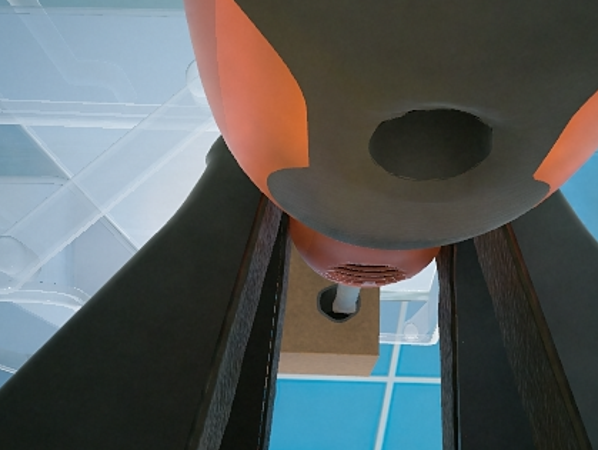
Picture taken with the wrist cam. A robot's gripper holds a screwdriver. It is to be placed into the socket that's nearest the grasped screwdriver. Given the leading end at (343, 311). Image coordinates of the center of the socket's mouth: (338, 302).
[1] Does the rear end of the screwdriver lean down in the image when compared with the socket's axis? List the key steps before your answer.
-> Leading end at (343, 311)
50 mm back along its center line: (349, 280)
If it were straight, that would be at (350, 265)
The difference has a component of 15.1 px down in the image
At about 4.53 px/mm, that's 15.1 / 4.53 = 3.3 mm
Its rear end leans asin(3.3 / 50) = 4° that way, so its leading end points up in the image
So: yes
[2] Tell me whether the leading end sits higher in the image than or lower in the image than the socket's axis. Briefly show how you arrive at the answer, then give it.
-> Leading end at (343, 311), socket at (338, 302)
Gap along the axis ≈ 0.8 mm
Pushed straight in, it lands at (343, 312)
Its miss has a component of 10.1 px down in the image
Scale that way ≈ 3.59 px/mm
Offset = 10.1 / 3.59 = 2.8 mm
So: lower
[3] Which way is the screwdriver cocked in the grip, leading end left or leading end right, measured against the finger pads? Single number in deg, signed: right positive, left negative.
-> -1
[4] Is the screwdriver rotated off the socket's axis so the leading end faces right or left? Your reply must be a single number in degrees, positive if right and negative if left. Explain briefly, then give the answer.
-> Leading end at (343, 311)
50 mm back along its center line: (349, 280)
If it were straight, that would be at (350, 265)
The difference has a component of 0.8 px left
At about 4.67 px/mm, that's 0.8 / 4.67 = 0.2 mm
Its rear end leans asin(0.2 / 50) = 0° that way
So: 0
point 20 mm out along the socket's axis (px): (340, 285)
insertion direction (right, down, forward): [0.00, 0.28, 0.96]
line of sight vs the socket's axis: 12°
